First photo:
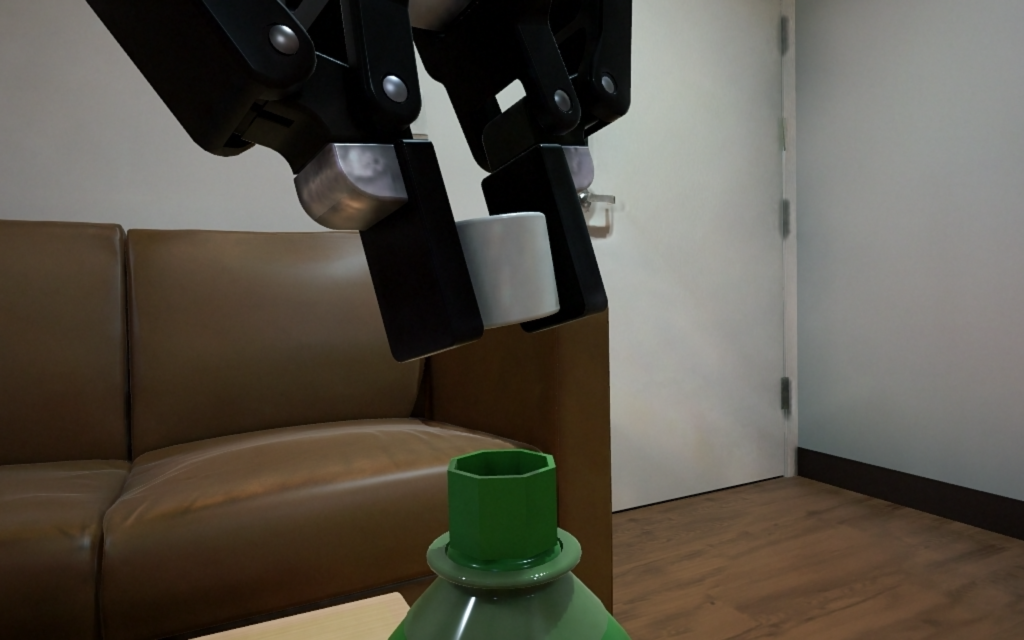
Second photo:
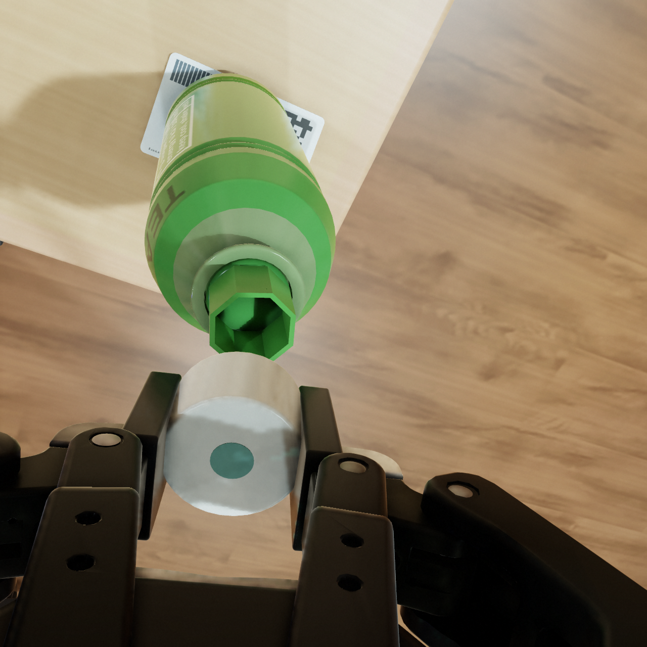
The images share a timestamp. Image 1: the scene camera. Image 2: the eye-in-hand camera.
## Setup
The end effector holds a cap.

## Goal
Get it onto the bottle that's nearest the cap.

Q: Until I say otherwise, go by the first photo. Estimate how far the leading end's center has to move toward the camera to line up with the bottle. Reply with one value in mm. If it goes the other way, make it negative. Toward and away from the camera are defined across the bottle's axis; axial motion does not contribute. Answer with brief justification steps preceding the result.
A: The first photo: leading end at [489, 323], bottle at [501, 462]
The second photo: leading end at [238, 407], bottle at [252, 330]
Let g be the gap along the axis, d the offset away from the first photo's camera, and s the offset to the right in the first photo
s ≈ -1.8 mm
In the first photo it looks 28.5 mm out along the axis: 0.97 g + 0.26 d = 28.5
In the second photo it looks -5.4 mm across the axis (right is positive): 0.8 d + 0.61 s = -5.4
Solving: g = 30.8 mm, d = -5.4 mm
=> -5.4
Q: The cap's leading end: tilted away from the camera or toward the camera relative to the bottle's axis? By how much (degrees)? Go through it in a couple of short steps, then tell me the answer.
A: Leading end at [489, 323]
20 mm back along its center line: [473, 227]
If it were straight, that would be at [486, 226]
The difference has a component of 0.2 px toward the camera
At about 0.48 px/mm, that's 0.2 / 0.48 = 0.4 mm
Its tail end leans asin(0.4 / 20) = 1° that way, so its leading end points away from the camera
=> Away, 1°
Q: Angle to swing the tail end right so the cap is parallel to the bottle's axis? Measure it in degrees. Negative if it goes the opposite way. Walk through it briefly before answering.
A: Leading end at [489, 323]
20 mm back along its center line: [473, 227]
If it were straight, that would be at [486, 226]
The difference has a component of 13.4 px left
At about 4.84 px/mm, that's 13.4 / 4.84 = 2.8 mm
Its tail end leans asin(2.8 / 20) = 8° that way, so its leading end points right
=> 8
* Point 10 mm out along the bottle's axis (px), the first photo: [500, 417]
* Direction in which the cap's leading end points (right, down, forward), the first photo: [0.16, 0.98, 0.07]
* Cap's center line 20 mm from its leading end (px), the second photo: [232, 459]
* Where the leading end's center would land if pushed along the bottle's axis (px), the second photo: [233, 338]
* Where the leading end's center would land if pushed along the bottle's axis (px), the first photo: [493, 469]
